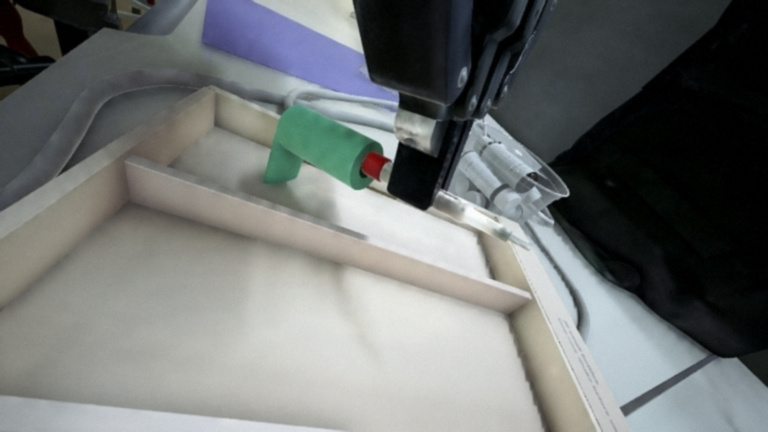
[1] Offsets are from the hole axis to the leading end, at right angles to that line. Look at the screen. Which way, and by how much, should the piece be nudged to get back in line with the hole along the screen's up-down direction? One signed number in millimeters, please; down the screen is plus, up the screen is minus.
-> +2.4 mm
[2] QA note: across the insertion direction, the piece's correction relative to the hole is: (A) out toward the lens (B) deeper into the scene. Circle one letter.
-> B
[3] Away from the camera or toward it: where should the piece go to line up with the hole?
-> Away from it
